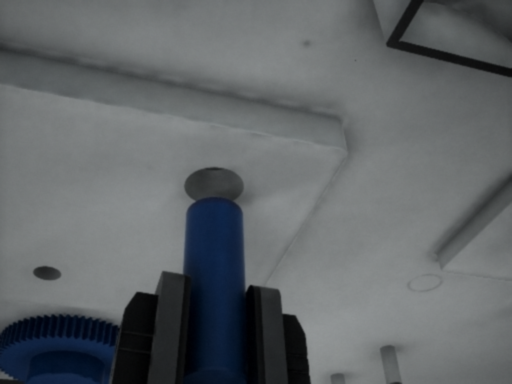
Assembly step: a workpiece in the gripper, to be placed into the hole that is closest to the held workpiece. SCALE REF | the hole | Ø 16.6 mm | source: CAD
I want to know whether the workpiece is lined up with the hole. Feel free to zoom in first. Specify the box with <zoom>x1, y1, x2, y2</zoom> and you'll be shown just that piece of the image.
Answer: <zoom>50, 74, 360, 384</zoom>
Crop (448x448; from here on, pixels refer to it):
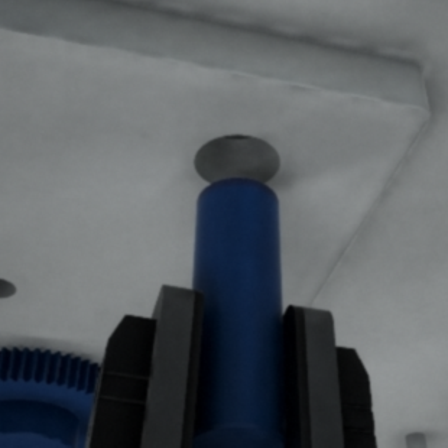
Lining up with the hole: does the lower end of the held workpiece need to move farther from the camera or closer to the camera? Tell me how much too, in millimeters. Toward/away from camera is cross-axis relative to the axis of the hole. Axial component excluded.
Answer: closer, 1.8 mm
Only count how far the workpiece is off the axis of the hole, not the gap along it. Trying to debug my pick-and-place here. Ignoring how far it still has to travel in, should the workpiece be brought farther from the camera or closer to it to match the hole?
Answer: Closer
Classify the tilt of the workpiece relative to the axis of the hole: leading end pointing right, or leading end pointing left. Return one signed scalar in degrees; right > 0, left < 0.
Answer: 1
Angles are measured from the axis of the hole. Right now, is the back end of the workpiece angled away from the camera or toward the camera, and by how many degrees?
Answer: Toward the camera, 4 degrees
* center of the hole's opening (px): (237, 163)
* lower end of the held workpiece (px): (238, 203)
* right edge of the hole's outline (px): (279, 163)
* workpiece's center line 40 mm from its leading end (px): (234, 391)
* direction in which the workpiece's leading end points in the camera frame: [-0.04, -0.73, 0.68]
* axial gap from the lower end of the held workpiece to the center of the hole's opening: 8.6 mm
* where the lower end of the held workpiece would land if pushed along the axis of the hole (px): (238, 169)
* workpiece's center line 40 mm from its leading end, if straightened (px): (238, 399)
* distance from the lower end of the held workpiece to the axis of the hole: 1.8 mm
